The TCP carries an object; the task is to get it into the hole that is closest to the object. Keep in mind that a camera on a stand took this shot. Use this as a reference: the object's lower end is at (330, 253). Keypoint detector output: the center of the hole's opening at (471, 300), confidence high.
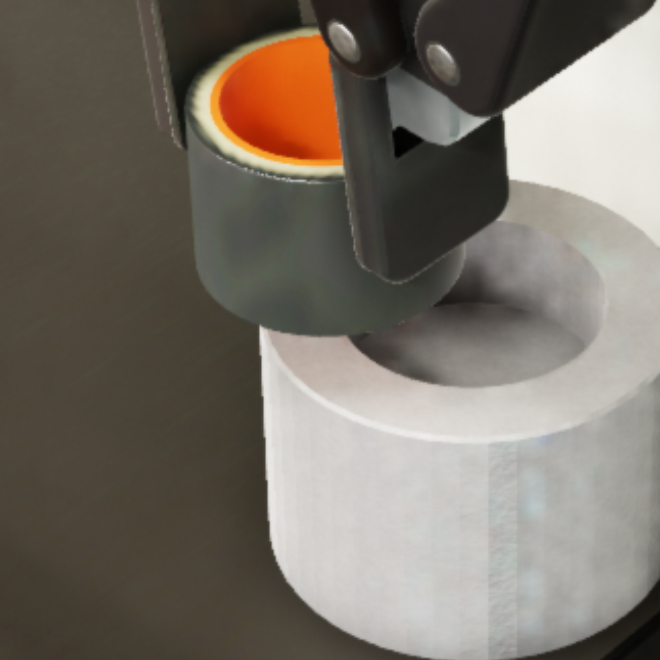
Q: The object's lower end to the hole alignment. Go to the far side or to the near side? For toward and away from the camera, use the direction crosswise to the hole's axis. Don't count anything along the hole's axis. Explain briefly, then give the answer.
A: Bottom at (330, 253), hole at (471, 300)
Gap along the axis ≈ 12.3 mm
Pushed straight in, it lands at (333, 325)
Its miss has a component of 22.7 px to the near side
Scale that way ≈ 4.6 px/mm
Offset = 22.7 / 4.6 = 4.9 mm
=> far side
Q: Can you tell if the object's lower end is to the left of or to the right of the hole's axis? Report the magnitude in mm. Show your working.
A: Bottom at (330, 253), hole at (471, 300)
Gap along the axis ≈ 12.3 mm
Pushed straight in, it lands at (333, 325)
Its miss has a component of 139.2 px left
Scale that way ≈ 7.36 px/mm
Offset = 139.2 / 7.36 = 18.9 mm
=> left, 18.9 mm
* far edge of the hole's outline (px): (468, 218)
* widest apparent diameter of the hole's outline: 272 px
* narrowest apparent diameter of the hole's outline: 168 px
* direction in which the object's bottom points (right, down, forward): [0.02, 0.80, 0.60]
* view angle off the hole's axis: 52°
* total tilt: 0°
